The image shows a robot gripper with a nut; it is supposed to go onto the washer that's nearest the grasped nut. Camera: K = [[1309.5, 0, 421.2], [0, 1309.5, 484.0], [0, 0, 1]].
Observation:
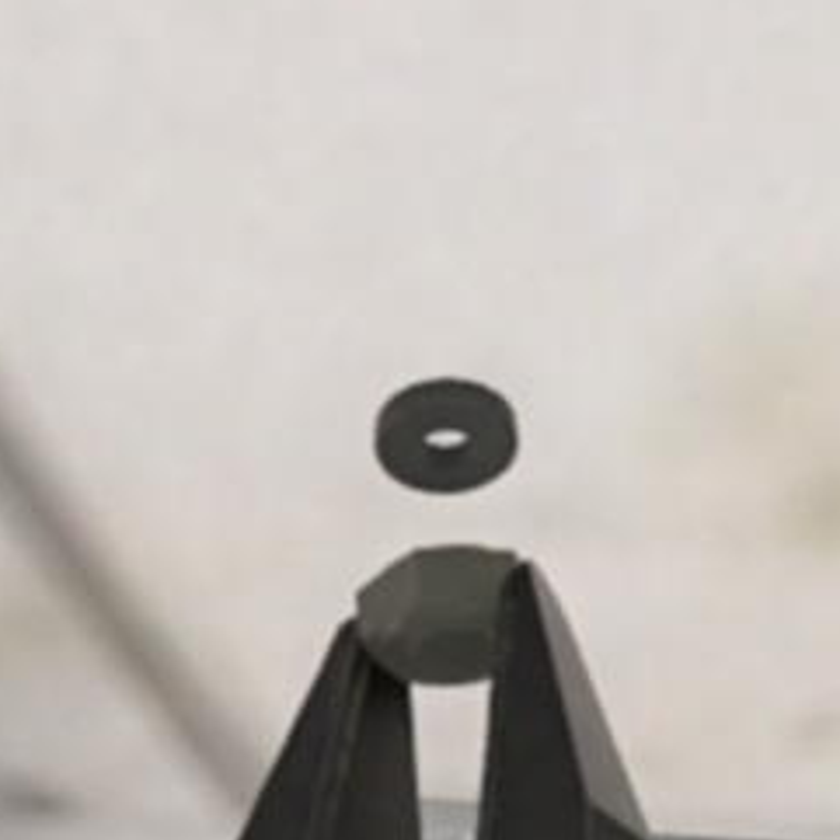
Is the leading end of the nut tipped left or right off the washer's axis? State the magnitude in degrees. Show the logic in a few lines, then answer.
Leading end at (449, 583)
10 mm back along its center line: (460, 691)
If it were straight, that would be at (453, 685)
The difference has a component of 7.3 px right
At about 12.51 px/mm, that's 7.3 / 12.51 = 0.6 mm
Its tail end leans asin(0.6 / 10) = 3° that way, so its leading end points left
So: Left, 3°

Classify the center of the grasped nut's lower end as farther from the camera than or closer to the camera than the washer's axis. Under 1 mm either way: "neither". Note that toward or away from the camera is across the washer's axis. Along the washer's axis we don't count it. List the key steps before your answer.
Leading end at (449, 583), washer at (446, 450)
Gap along the axis ≈ 12.4 mm
Pushed straight on, it lands at (445, 473)
Its miss has a component of 22.3 px farther from the camera
Scale that way ≈ 7.38 px/mm
Offset = 22.3 / 7.38 = 3.0 mm
So: Farther

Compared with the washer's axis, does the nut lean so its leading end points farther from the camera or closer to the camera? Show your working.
If it were straight, the nut would be seen about 54° from end-on
It's seen about 60° from end-on
Its tail end leans 60 - 54 = 6° farther from the camera, so its leading end points closer to the camera
So: Closer

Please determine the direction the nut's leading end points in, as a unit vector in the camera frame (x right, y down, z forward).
[-0.08, -0.82, 0.56]
